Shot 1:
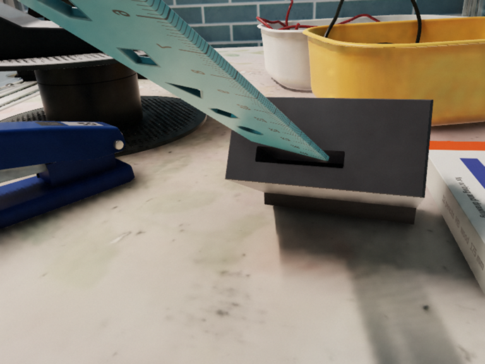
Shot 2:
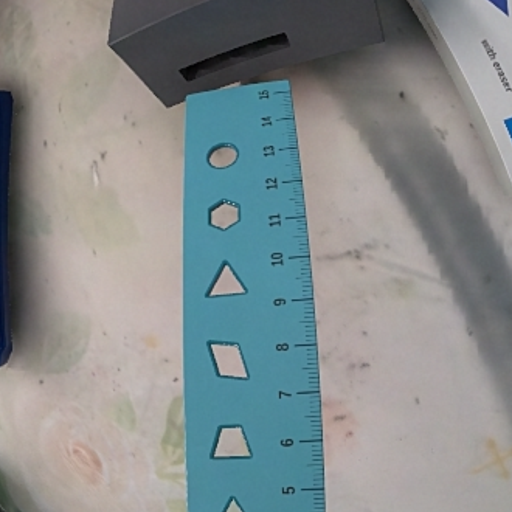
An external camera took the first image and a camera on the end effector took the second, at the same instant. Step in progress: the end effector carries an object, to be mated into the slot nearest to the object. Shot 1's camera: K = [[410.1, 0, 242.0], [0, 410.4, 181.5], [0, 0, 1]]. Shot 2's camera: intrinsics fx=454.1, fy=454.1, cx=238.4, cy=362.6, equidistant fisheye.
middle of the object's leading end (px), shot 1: (288, 148)
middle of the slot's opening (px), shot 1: (298, 156)
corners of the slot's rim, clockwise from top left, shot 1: (256, 146), (345, 151), (343, 168), (254, 161)
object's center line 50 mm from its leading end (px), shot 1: (226, 104)
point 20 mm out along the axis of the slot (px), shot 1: (285, 145)
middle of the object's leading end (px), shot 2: (237, 87)
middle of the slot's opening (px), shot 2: (233, 56)
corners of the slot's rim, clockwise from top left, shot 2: (177, 70), (285, 32), (291, 46), (187, 82)
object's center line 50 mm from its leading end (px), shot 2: (244, 243)
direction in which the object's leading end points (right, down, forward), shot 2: [-0.03, -0.98, 0.17]
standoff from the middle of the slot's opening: 14.2 mm
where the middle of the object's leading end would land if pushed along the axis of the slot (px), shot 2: (232, 56)
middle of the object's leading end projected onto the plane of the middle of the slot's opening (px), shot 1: (297, 156)
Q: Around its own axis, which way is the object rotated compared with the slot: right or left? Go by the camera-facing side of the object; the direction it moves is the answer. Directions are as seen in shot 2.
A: right
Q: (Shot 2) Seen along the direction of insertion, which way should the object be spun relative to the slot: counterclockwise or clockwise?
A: It should be spun counterclockwise.
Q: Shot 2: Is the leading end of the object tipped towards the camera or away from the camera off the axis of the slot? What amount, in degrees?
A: towards, 1°
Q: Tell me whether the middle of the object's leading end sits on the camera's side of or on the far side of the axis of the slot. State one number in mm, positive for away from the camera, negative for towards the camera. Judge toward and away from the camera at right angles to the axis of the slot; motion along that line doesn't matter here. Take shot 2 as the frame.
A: -0.1
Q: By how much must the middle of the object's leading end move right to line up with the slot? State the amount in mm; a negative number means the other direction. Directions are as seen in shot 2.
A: 0.3
